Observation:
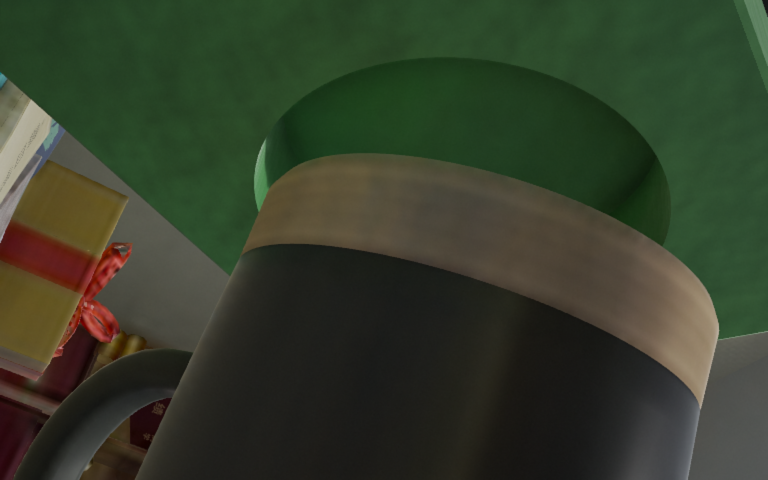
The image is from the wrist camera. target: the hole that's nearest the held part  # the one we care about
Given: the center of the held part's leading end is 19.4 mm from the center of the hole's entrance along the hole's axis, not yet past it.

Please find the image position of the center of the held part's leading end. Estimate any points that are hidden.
(483, 262)

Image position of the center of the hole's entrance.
(454, 220)

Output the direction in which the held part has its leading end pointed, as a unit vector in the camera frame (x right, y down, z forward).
[0.33, -0.89, 0.33]

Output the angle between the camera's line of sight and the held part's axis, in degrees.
70.2°

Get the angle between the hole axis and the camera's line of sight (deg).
49.3°

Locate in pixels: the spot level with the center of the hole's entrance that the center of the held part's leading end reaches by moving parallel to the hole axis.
(492, 180)

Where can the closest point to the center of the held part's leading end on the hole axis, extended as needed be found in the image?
(443, 299)

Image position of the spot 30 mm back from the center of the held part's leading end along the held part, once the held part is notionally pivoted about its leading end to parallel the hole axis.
(467, 419)

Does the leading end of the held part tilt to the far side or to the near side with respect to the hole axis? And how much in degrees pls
near side, 18.2°

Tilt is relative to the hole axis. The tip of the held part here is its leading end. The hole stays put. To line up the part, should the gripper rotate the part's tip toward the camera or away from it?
Rotate the tip 18.2° away from the camera.

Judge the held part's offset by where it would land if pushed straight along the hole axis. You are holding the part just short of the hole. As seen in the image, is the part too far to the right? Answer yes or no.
Yes

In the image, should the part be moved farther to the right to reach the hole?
No

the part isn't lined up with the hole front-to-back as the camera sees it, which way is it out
forward, toward the camera
